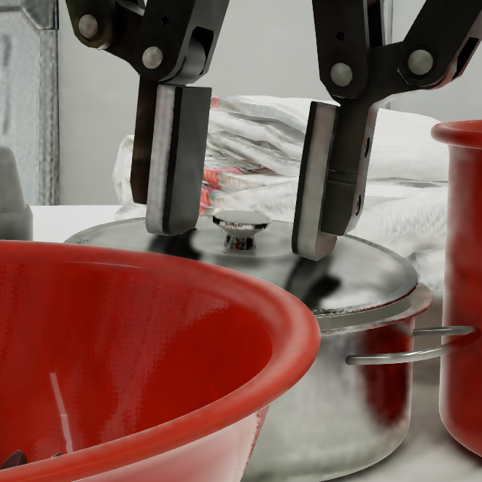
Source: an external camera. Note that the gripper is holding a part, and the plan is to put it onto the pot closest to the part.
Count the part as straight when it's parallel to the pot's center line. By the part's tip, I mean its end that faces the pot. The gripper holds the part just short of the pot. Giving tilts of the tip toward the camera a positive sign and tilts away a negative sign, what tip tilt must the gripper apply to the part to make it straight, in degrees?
+5°

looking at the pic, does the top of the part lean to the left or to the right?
right

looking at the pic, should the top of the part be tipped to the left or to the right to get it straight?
left

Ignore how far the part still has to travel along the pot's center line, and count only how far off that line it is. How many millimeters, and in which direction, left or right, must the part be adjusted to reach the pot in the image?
1 mm, right

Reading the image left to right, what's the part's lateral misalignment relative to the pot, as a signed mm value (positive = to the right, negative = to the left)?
-1 mm

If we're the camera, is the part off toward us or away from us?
away from us

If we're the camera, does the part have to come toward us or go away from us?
toward us
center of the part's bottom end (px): (238, 260)
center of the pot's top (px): (241, 289)
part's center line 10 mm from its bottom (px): (241, 223)
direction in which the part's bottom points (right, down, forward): [-0.07, 0.96, 0.27]
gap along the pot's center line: 7 mm
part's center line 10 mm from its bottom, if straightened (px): (238, 223)
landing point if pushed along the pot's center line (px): (238, 287)
